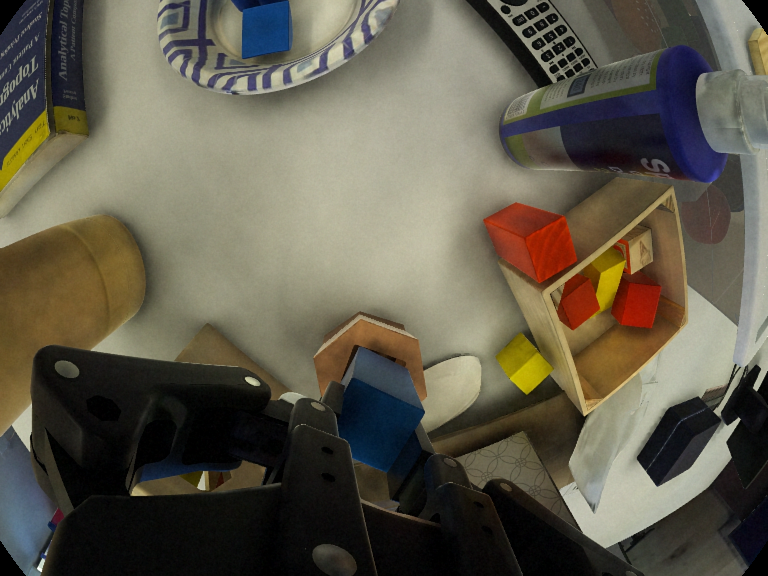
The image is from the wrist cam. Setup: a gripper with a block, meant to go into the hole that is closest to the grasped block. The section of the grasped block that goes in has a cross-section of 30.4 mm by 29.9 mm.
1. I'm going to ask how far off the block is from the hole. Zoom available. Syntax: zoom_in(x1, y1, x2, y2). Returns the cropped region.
zoom_in(290, 310, 450, 470)
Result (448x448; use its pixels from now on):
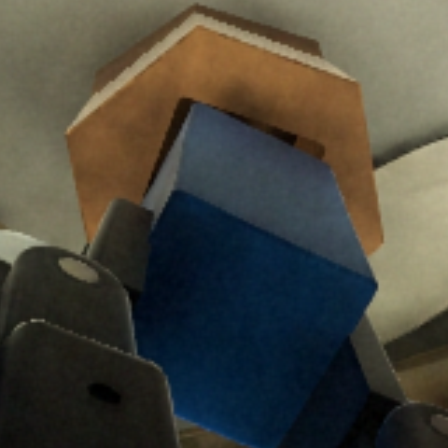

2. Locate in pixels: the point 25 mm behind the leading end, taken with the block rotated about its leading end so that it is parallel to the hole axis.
[237, 236]

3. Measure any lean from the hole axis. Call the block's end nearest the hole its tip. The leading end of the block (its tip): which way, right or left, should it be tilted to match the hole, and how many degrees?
Left, 3°

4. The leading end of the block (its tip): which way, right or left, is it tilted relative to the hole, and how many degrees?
Right, 3°

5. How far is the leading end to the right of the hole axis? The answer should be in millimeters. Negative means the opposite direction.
0.3

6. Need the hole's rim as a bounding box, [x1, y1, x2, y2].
[127, 93, 328, 286]

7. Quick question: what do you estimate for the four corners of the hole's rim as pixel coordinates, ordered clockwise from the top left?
[181, 93], [328, 145], [273, 286], [127, 238]

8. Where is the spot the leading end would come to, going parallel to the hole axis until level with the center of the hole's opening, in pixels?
[229, 195]

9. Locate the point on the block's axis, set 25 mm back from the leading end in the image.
[229, 241]

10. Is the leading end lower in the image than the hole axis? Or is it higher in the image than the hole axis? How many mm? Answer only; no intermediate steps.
0.4 mm lower

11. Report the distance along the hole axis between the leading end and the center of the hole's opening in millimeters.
Hard to tell when looking along the axis: probably 0 to 6 mm. A look from the side would settle it.

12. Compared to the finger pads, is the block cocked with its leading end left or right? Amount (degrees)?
0°

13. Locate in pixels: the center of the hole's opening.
[227, 193]

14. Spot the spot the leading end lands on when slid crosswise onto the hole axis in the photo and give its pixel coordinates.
[228, 196]

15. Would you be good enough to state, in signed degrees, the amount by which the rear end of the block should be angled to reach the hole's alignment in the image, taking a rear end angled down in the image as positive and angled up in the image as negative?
-2°

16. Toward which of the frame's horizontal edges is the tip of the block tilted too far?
Toward the top edge

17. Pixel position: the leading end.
[230, 198]

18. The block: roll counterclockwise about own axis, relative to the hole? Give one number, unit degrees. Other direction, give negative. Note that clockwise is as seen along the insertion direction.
-7

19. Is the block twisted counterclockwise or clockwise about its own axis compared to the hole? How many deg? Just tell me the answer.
7° clockwise
